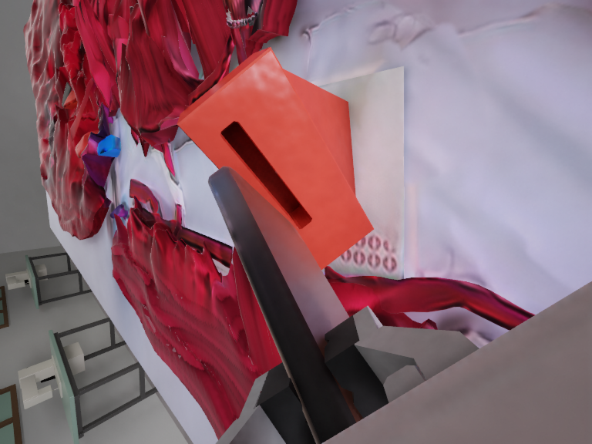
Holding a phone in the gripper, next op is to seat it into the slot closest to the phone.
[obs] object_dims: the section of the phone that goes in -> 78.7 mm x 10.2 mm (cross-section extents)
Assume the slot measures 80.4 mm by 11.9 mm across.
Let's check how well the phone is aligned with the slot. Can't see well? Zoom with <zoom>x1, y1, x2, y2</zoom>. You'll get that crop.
<zoom>60, 80, 410, 430</zoom>
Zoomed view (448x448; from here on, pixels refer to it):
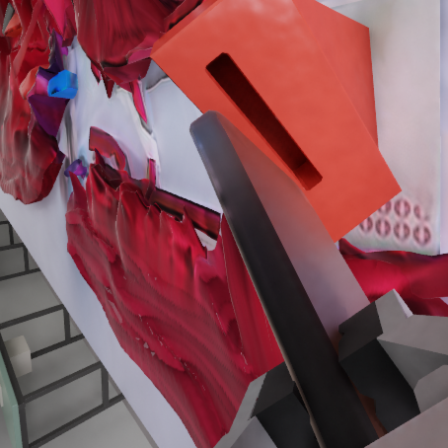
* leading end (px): [253, 158]
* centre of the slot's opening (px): [272, 132]
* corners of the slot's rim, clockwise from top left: [202, 68], [225, 49], [324, 178], [306, 192]
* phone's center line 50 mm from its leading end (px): [310, 261]
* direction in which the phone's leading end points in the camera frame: [-0.46, -0.73, 0.51]
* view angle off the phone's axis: 52°
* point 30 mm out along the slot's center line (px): [292, 158]
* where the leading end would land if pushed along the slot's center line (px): [245, 142]
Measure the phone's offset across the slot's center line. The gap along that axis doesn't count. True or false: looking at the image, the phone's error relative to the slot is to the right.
False
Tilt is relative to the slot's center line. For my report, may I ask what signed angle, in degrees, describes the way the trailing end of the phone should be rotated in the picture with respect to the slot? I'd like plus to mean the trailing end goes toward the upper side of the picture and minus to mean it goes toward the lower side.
+22°
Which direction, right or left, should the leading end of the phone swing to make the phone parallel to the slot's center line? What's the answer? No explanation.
right
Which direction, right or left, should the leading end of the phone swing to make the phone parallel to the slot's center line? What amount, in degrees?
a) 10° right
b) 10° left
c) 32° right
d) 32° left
a
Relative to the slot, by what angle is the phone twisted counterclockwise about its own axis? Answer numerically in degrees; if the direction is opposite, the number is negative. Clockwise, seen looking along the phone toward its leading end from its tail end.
1
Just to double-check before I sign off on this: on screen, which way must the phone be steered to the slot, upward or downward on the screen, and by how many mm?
Upward, 3 mm
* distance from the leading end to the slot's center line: 13 mm
